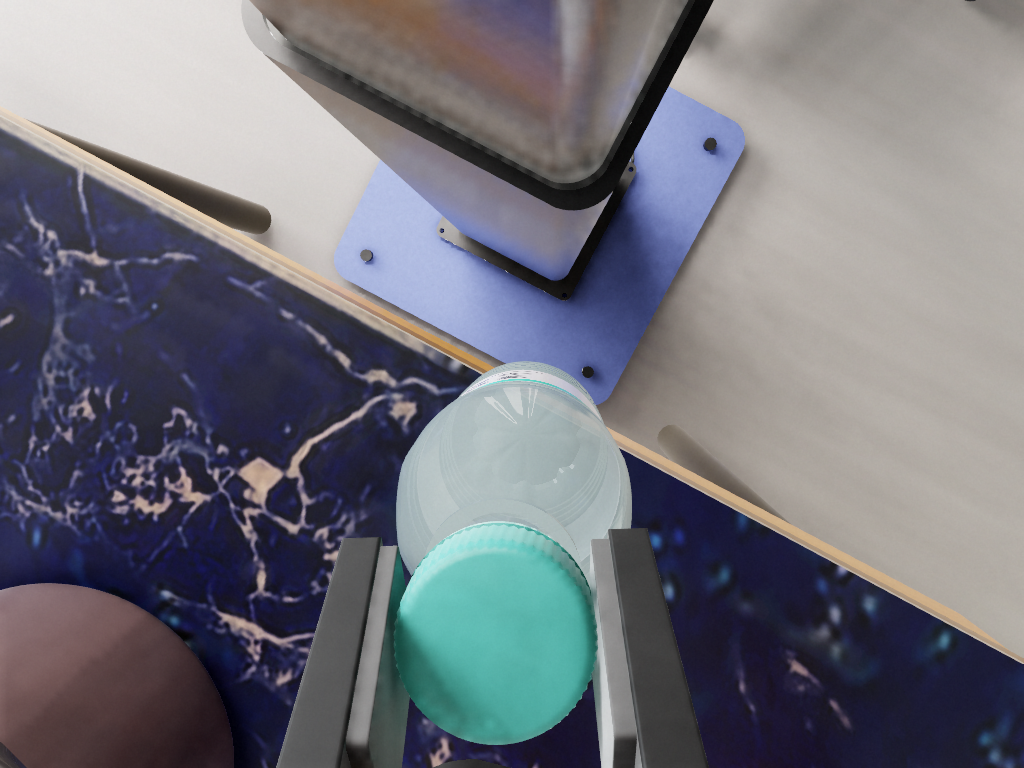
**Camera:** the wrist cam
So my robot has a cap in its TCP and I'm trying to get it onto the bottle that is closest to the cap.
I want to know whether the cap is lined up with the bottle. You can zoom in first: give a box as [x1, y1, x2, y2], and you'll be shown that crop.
[290, 448, 610, 768]
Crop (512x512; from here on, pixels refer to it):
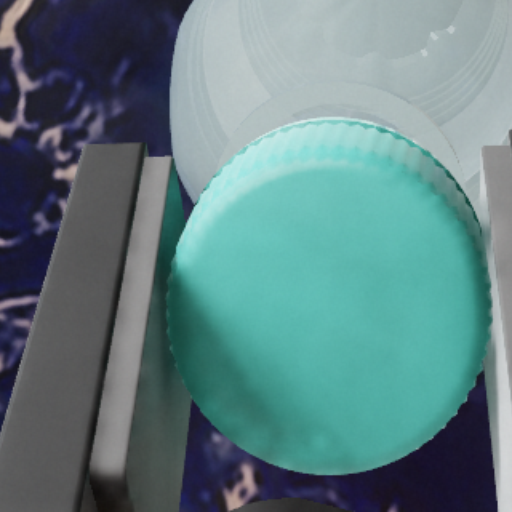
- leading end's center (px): (334, 268)
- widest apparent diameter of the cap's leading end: 304 px
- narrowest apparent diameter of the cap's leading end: 300 px
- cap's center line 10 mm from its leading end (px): (330, 294)
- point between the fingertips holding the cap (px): (333, 232)
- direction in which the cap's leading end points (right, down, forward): [0.02, 0.02, 1.00]
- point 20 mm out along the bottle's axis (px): (327, 272)
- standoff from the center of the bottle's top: 17 mm
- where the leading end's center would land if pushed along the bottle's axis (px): (342, 215)
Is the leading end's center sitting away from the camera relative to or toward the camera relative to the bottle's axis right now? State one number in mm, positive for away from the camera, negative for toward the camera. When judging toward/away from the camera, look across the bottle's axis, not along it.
1
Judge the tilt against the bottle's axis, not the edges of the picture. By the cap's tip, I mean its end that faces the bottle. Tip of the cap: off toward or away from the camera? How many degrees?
Away, 6°
